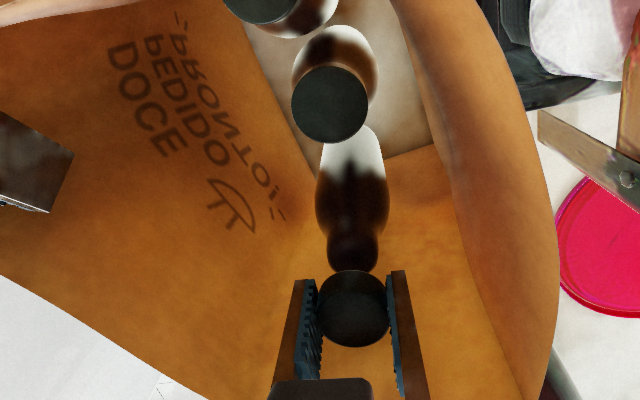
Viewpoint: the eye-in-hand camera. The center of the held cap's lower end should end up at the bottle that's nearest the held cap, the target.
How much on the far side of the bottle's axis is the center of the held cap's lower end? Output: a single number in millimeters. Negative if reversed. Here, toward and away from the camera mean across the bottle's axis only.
+4
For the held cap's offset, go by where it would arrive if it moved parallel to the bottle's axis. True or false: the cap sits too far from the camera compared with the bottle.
True
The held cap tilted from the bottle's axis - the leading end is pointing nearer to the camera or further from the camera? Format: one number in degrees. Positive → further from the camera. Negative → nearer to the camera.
0
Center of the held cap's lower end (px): [353, 297]
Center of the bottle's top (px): [352, 261]
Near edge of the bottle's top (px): [352, 243]
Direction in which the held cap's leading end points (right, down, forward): [0.10, -0.44, 0.89]
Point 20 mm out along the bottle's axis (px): [352, 288]
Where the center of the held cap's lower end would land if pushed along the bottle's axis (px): [352, 269]
